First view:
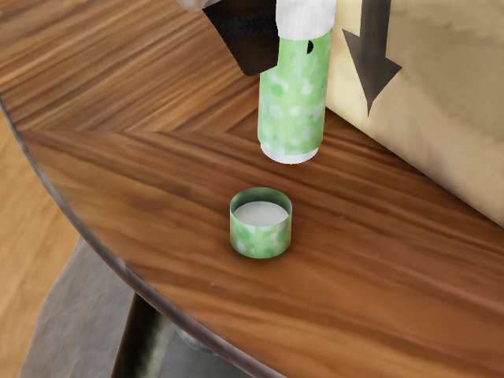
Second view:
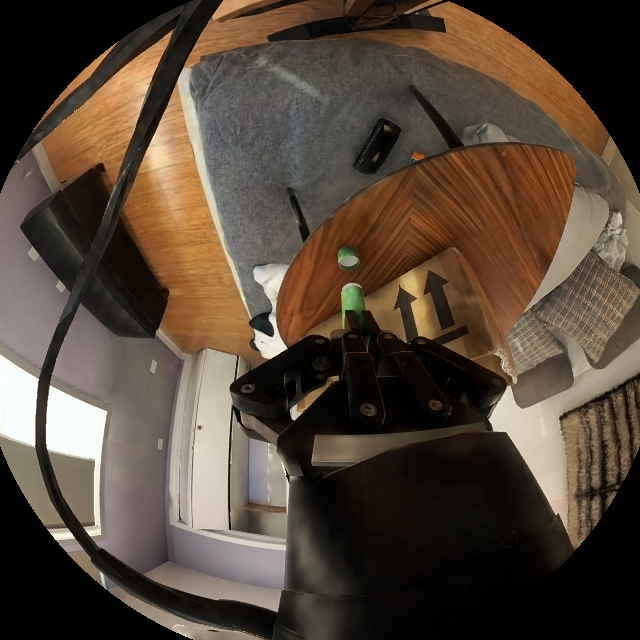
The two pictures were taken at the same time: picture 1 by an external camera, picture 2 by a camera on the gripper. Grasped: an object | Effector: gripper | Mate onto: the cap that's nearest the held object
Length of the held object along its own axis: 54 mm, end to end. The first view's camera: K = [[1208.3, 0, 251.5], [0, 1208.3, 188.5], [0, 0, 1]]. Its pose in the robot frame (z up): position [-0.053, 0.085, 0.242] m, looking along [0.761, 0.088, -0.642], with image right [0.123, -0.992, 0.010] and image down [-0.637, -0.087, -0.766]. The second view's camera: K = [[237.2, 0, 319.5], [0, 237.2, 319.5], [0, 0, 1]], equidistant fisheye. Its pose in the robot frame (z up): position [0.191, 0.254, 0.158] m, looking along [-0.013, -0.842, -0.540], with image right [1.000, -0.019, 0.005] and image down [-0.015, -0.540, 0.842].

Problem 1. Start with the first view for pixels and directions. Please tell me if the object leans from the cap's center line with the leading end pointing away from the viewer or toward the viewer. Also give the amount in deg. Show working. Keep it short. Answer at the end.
If it were straight, the object would be seen about 52° from end-on
It's seen about 51° from end-on
Its back end leans 52 - 51 = 1° toward the viewer, so its leading end points away from the viewer
Answer: 1° away
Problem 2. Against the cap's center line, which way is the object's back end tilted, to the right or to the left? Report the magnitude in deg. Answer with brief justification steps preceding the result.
Leading end at [289, 148]
30 mm back along its center line: [294, 60]
If it were straight, that would be at [292, 59]
The difference has a component of 1.5 px to the right
At about 3.77 px/mm, that's 1.5 / 3.77 = 0.4 mm
Its back end leans asin(0.4 / 30) = 1° that way, so its leading end points to the left
Answer: 1° right
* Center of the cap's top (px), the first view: [261, 218]
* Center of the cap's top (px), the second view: [348, 259]
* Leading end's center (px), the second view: [351, 288]
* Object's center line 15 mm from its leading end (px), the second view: [353, 303]
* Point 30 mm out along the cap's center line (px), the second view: [351, 285]
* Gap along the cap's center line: 26.5 mm
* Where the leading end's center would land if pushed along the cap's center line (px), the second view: [349, 265]
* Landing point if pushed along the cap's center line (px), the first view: [286, 218]
